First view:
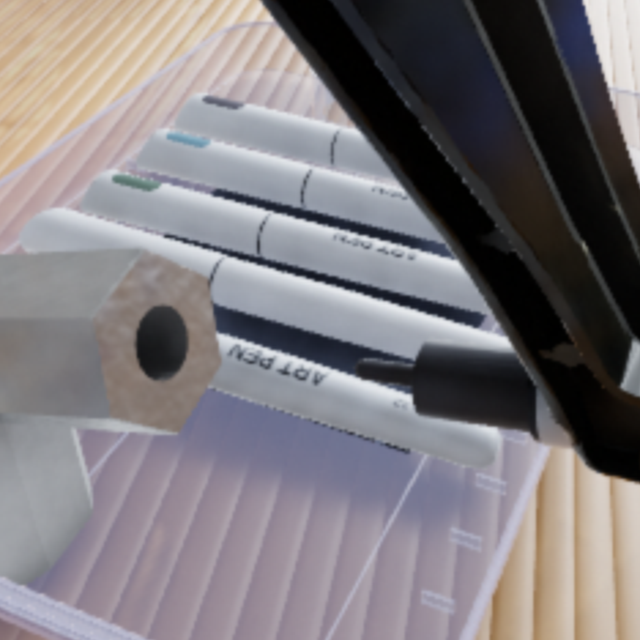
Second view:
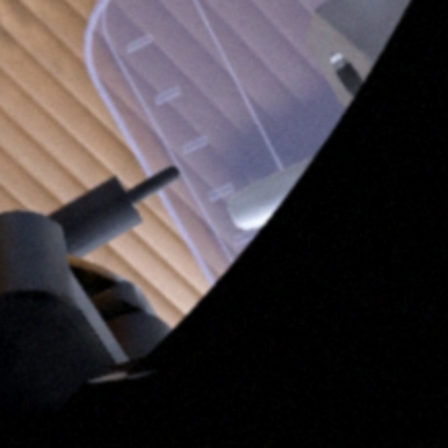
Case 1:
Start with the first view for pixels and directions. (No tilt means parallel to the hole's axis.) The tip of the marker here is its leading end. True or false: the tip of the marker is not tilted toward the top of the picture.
False
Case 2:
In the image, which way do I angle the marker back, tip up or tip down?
Tip down
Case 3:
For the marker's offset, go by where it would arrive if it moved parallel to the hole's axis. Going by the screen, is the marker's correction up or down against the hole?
The correction is up on the screen.
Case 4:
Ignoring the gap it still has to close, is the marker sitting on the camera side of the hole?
Yes
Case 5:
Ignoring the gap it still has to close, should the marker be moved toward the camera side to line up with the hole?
No
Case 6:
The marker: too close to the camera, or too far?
Too close
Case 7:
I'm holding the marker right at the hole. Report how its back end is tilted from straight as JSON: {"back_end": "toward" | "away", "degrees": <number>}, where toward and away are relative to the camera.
{"back_end": "away", "degrees": 4}
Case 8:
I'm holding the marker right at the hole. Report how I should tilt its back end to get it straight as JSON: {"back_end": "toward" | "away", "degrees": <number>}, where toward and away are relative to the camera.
{"back_end": "toward", "degrees": 4}
